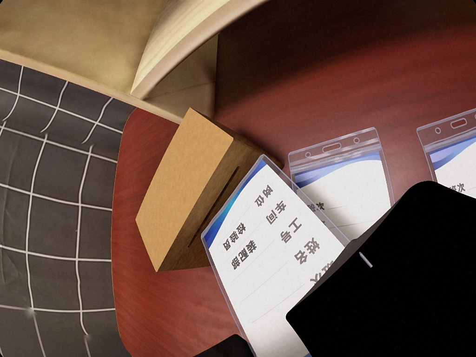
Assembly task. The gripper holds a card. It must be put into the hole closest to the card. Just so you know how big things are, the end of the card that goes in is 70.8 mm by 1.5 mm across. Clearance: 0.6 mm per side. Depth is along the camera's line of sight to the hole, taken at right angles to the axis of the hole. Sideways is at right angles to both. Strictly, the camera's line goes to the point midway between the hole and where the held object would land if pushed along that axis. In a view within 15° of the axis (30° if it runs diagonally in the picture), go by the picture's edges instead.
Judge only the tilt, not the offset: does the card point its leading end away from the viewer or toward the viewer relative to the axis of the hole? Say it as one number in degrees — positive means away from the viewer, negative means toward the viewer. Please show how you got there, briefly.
If it were straight, the card would be seen about 54° from end-on
It's seen about 45° from end-on
Its back end leans 54 - 45 = 9° toward the viewer, so its leading end points away from the viewer
Answer: +9
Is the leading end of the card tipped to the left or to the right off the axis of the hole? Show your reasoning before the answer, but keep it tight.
Leading end at (228, 198)
50 mm back along its center line: (266, 263)
If it were straight, that would be at (283, 257)
The difference has a component of 16.8 px to the left
At about 2.07 px/mm, that's 16.8 / 2.07 = 8.1 mm
Its back end leans asin(8.1 / 50) = 9° that way, so its leading end points to the right
Answer: right
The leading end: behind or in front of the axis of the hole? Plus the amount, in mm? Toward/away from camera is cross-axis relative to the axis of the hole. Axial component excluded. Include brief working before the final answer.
Leading end at (228, 198), hole at (210, 211)
Gap along the axis ≈ 7.5 mm
Pushed straight in, it lands at (222, 191)
Its miss has a component of 7.9 px toward the viewer
Scale that way ≈ 0.94 px/mm
Offset = 7.9 / 0.94 = 8.4 mm
Answer: 8.4 mm in front
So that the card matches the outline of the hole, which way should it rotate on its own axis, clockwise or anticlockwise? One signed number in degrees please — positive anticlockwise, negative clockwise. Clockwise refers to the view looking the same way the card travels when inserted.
+1
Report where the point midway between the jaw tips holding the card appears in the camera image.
(296, 309)
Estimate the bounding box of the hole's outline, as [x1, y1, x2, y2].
[188, 166, 238, 247]
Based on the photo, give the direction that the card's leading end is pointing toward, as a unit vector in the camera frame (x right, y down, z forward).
[-0.39, -0.54, 0.74]
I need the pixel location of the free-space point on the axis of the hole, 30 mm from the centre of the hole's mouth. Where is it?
(235, 243)
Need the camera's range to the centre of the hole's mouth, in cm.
13.7 cm
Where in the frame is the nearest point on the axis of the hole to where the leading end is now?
(216, 218)
